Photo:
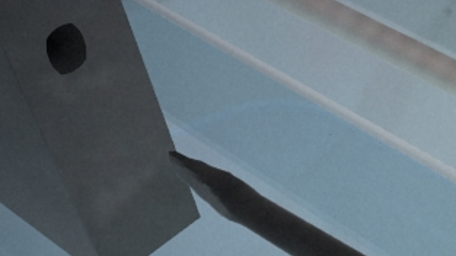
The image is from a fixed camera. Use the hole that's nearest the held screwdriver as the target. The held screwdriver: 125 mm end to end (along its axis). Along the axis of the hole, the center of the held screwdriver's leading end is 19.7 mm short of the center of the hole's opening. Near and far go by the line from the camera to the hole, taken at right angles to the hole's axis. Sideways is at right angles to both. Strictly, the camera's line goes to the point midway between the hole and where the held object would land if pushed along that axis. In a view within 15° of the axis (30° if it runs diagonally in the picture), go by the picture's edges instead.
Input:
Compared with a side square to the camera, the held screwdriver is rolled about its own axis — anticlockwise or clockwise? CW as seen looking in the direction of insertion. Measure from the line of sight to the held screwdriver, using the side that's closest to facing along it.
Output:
Clockwise
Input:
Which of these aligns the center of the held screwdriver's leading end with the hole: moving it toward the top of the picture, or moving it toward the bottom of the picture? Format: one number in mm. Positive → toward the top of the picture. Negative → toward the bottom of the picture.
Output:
5.2
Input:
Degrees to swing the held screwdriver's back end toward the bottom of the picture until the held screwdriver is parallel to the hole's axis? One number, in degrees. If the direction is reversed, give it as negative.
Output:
1
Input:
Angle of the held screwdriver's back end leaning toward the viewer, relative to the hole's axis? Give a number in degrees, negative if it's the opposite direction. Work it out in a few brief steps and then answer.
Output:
Leading end at (174, 163)
20 mm back along its center line: (270, 221)
If it were straight, that would be at (277, 228)
The difference has a component of 9.2 px toward the viewer
At about 5.62 px/mm, that's 9.2 / 5.62 = 1.6 mm
Its back end leans asin(1.6 / 20) = 5° that way, so its leading end points away from the viewer
Final answer: 5
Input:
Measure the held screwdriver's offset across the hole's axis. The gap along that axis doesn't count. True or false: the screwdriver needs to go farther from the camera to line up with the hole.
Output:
False
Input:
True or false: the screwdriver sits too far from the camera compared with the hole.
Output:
True
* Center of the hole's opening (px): (66, 49)
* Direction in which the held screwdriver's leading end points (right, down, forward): [-0.68, -0.36, 0.64]
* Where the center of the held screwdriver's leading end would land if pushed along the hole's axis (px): (85, 107)
